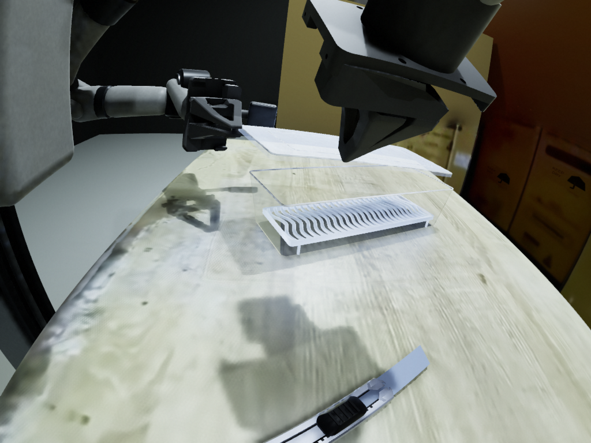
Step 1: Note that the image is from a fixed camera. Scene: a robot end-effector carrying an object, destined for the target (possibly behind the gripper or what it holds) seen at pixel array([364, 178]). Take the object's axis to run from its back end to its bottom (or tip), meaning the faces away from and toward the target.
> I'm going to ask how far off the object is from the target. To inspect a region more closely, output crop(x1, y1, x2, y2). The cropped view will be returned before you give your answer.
crop(160, 0, 520, 360)
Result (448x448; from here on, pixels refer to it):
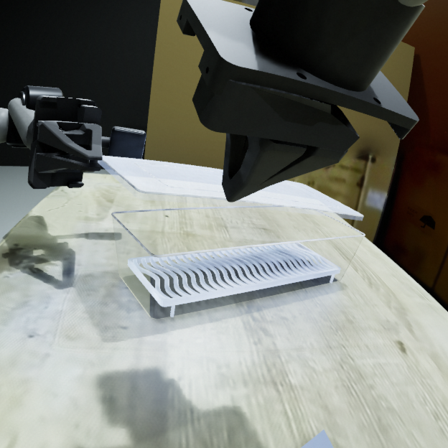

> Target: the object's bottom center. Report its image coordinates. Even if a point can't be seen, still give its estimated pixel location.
[248, 190]

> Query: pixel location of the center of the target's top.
[255, 222]

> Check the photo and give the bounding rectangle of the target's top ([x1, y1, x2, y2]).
[108, 205, 367, 257]

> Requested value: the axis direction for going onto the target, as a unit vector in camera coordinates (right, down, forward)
[-0.10, 0.88, 0.46]

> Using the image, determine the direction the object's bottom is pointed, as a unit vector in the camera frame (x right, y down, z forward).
[-0.21, 0.86, 0.46]

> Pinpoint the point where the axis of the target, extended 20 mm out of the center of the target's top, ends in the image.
[258, 204]

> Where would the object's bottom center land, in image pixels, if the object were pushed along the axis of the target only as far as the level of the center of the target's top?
[242, 219]

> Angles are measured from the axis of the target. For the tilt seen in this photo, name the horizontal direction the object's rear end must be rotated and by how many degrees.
Left, 6°

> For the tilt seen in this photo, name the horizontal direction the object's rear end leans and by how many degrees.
Right, 6°

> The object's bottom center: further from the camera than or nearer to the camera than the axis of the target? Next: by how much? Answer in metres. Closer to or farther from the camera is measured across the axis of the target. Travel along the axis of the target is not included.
Hard to tell from this view: probably between 0.004 m nearer and 0.011 m further. A closer look or another angle would help.
